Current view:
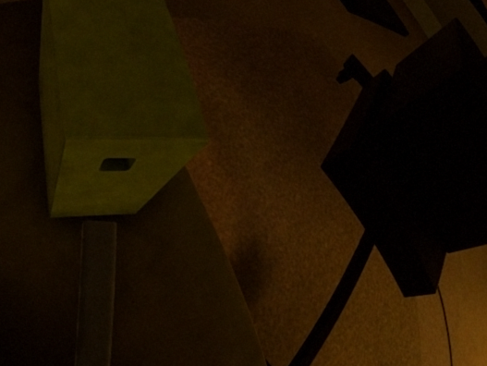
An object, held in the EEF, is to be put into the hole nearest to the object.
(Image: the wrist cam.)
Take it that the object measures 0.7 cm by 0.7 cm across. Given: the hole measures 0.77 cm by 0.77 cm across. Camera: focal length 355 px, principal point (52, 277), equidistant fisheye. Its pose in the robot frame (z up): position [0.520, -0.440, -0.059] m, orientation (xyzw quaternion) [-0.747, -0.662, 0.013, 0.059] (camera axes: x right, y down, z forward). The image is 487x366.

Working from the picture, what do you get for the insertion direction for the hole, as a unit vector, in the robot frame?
[-1.00, 0.05, 0.00]
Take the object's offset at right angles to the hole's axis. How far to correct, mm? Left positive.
-6 mm
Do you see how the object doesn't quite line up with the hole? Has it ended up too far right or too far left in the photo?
It's ended up too far left.
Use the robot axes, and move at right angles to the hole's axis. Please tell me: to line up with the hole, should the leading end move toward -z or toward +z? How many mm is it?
-z, 1 mm
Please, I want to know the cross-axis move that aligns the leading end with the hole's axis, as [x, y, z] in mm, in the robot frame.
[0.3, 6.2, -1.5]
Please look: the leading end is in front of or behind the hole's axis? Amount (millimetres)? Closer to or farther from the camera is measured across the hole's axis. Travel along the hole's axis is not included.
in front, 3 mm
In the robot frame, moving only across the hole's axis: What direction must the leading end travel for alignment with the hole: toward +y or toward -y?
+y
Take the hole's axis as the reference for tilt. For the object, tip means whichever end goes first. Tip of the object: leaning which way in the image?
Right
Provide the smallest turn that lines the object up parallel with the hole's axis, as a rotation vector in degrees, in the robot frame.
[0, -2, 8]
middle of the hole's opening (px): (117, 164)
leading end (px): (98, 224)
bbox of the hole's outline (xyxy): [97, 158, 137, 171]
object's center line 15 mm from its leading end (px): (95, 294)
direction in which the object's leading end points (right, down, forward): [0.06, -1.00, 0.08]
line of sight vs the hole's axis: 67.2°
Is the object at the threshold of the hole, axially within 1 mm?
no
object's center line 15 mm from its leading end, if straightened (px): (105, 294)
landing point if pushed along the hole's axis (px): (91, 162)
